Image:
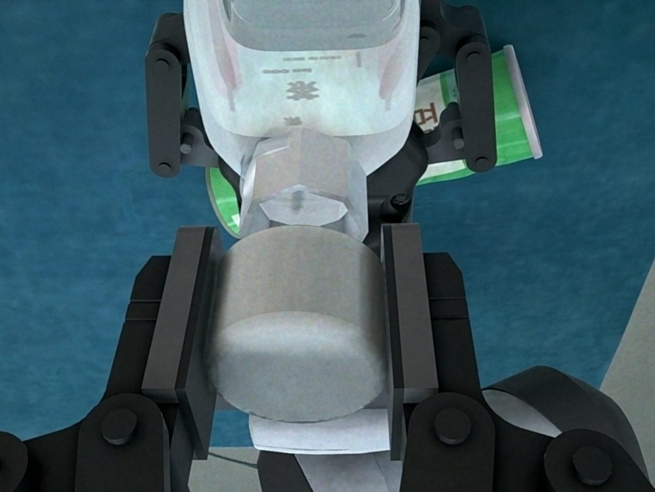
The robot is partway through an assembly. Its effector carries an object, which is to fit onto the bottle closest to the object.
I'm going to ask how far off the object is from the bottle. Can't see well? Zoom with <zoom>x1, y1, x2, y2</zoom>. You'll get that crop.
<zoom>150, 130, 470, 450</zoom>
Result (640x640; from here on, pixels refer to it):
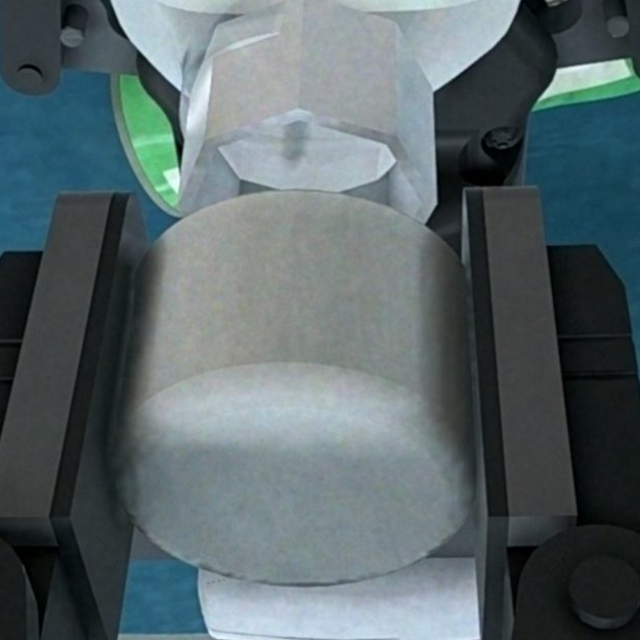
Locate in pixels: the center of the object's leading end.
(304, 308)
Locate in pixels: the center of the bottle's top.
(306, 206)
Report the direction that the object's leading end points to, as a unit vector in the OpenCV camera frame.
[0.02, -0.73, 0.69]
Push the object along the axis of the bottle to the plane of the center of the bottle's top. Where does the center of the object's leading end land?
(309, 195)
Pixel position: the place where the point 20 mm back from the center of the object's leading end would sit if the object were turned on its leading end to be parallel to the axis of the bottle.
(296, 488)
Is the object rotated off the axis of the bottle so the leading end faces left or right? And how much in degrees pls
0°
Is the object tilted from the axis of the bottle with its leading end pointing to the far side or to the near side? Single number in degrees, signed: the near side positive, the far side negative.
0
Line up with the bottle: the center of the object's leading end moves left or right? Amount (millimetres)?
Left, 0.3 mm
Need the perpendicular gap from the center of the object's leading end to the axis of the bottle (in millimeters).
1.7 mm
